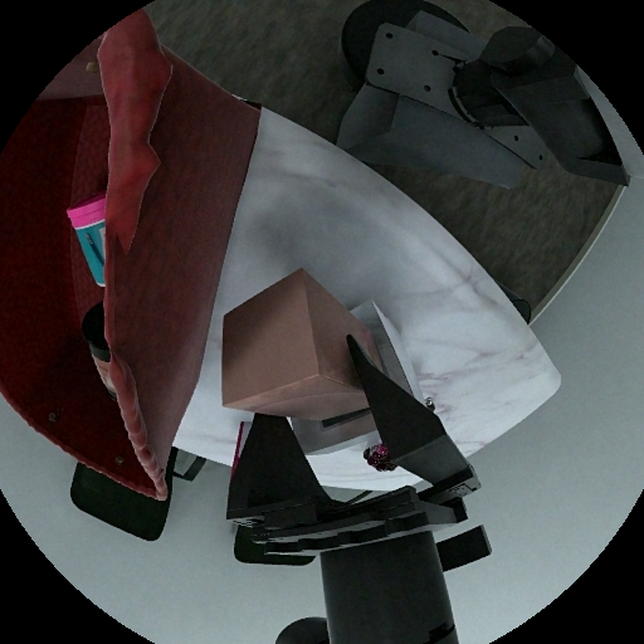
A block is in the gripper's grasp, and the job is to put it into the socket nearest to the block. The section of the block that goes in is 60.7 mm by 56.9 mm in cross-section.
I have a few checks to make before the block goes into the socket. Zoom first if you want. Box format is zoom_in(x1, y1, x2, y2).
zoom_in(210, 240, 450, 480)
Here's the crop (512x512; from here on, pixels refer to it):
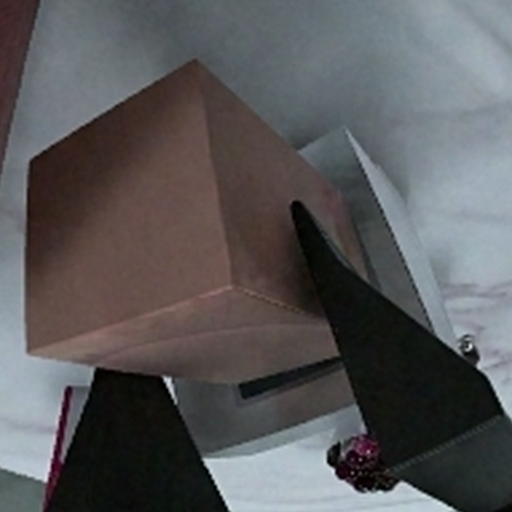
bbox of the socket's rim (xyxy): [209, 200, 392, 400]

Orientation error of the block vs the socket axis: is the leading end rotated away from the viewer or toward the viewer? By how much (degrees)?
1 degree away
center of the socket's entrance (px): [291, 301]

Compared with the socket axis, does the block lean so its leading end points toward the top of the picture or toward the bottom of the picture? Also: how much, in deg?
1 degree up

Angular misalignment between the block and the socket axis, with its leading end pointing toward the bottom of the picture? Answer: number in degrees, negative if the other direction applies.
-1
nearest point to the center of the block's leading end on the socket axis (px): [288, 300]
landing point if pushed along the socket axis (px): [293, 294]

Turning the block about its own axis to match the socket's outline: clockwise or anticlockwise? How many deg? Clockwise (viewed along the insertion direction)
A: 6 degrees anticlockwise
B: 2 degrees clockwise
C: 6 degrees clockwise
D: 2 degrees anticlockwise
A

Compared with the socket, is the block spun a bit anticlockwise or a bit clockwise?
clockwise
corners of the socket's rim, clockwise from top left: [209, 268], [338, 200], [392, 339], [242, 400]
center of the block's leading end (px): [290, 292]
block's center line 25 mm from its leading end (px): [258, 278]
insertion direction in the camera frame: [0.52, 0.40, 0.75]
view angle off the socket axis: 29 degrees
